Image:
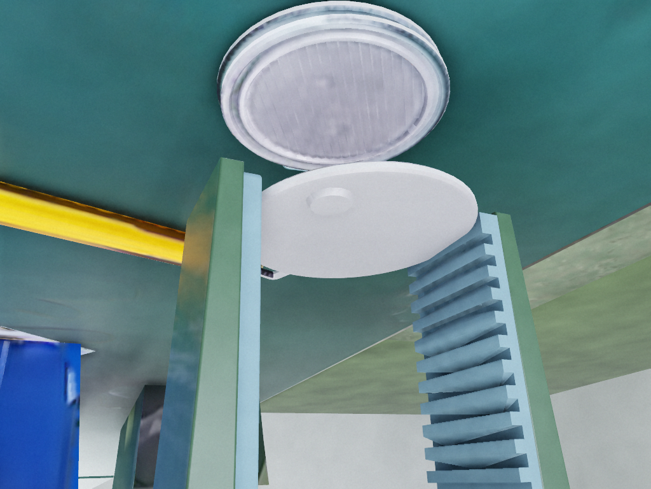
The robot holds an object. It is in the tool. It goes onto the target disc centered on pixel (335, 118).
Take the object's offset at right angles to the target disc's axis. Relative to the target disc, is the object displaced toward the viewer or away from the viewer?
Away from the viewer
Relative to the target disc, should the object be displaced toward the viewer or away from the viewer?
Toward the viewer
